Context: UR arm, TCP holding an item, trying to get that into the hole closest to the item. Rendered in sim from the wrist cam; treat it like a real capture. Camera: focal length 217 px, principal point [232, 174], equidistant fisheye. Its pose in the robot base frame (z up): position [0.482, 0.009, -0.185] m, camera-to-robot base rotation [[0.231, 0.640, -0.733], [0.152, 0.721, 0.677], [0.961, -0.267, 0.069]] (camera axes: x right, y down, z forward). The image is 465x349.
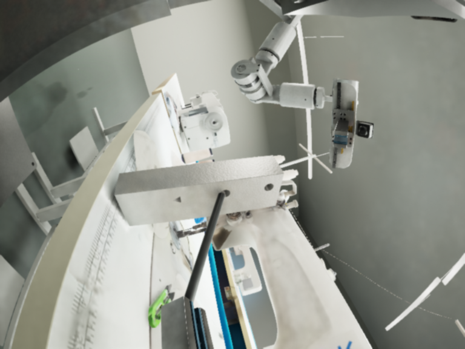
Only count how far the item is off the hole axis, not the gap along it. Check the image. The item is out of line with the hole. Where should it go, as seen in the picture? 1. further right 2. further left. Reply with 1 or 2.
1
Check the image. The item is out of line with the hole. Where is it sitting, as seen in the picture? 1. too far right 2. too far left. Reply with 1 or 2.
2
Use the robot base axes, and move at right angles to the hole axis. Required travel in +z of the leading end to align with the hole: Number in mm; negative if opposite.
3.9
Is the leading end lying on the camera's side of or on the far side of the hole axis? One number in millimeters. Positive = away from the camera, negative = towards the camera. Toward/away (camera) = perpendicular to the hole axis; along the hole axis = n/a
-1.6
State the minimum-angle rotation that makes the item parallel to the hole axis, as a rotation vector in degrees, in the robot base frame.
[0, -21, 10]
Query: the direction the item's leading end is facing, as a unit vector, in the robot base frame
[-0.92, 0.17, 0.36]
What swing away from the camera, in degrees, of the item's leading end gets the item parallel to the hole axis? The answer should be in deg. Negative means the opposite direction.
-11
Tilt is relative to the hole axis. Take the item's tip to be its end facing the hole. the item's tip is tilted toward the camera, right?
no
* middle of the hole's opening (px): [225, 193]
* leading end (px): [221, 195]
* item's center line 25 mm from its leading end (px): [216, 212]
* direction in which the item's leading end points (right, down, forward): [0.16, -0.56, 0.81]
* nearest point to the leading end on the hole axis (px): [225, 195]
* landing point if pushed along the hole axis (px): [221, 193]
